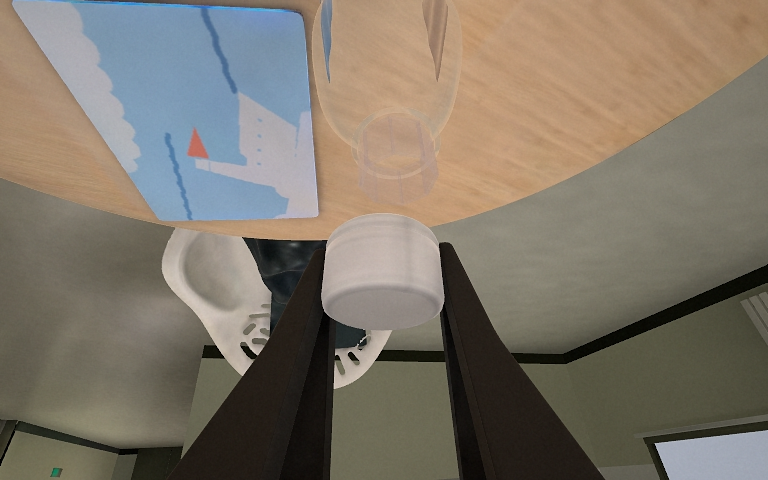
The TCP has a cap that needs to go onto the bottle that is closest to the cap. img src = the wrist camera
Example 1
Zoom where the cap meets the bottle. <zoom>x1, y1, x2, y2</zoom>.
<zoom>260, 120, 520, 380</zoom>
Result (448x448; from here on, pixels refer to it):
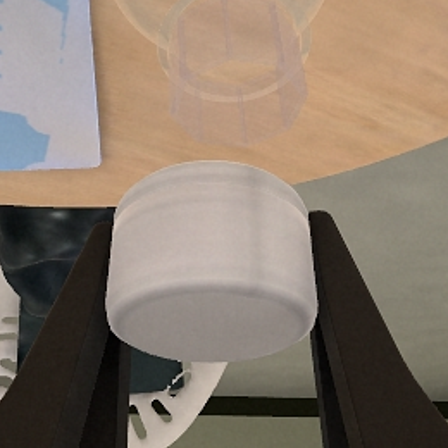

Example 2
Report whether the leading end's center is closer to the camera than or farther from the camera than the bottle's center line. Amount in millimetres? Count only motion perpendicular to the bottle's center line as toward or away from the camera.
Closer, 2 mm

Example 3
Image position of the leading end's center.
(211, 211)

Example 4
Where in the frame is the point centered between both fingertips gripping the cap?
(213, 233)

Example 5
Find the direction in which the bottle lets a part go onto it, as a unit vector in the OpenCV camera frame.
[-0.06, -0.84, 0.55]

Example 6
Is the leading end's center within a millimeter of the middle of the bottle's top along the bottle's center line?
No

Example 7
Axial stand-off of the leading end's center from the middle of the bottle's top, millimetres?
25 mm

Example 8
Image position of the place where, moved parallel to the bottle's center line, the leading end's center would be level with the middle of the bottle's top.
(203, 101)

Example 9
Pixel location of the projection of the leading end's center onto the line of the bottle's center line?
(250, 214)
